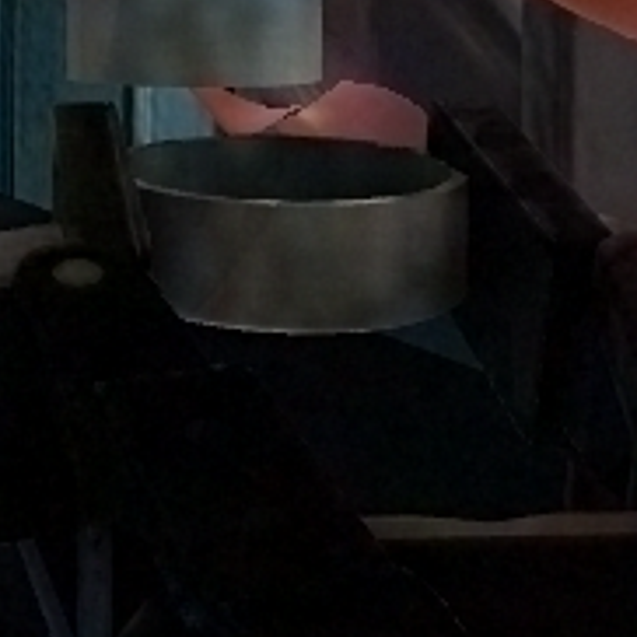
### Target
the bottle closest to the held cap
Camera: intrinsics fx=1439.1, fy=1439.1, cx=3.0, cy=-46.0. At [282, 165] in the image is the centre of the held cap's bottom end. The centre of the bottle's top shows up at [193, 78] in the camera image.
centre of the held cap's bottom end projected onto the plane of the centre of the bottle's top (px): [282, 88]
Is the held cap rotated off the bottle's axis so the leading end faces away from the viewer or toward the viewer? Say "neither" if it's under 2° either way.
toward
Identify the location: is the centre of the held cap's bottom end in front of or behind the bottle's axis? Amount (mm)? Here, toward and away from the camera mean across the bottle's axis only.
Can't tell exactly from this view: somewhere between 37.0 mm in front and 12.0 mm in front. I'd look again from closer, or from another side.
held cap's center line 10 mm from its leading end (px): [282, 254]
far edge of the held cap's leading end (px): [277, 134]
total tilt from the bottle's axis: 4°
